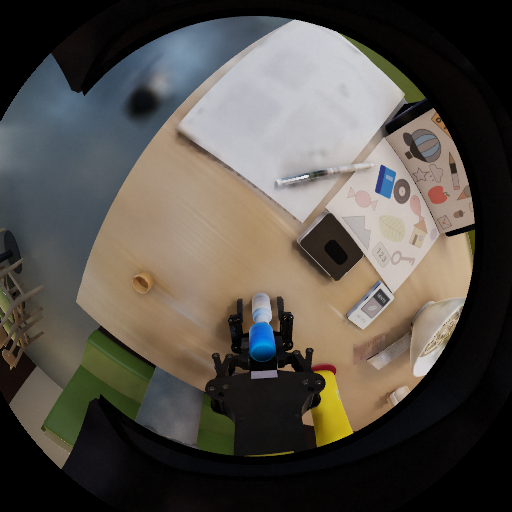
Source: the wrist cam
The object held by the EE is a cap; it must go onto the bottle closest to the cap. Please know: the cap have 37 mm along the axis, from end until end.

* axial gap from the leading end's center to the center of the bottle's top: 29.6 mm
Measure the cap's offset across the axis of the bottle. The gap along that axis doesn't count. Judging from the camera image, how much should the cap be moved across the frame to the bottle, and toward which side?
2.9 mm toward the right
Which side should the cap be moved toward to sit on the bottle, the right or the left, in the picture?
right
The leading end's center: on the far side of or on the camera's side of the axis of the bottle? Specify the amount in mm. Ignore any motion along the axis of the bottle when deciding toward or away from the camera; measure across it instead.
camera's side, 15.9 mm
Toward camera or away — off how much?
15.9 mm toward the camera.
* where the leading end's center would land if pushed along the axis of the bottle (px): [259, 315]
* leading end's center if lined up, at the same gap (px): [264, 341]
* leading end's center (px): [261, 331]
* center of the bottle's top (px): [262, 325]
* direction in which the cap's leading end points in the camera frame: [-0.02, -0.21, 0.98]
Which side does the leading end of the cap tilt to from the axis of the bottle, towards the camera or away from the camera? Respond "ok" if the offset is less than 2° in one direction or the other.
away
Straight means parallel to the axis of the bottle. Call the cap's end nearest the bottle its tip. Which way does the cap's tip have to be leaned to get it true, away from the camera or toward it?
Toward
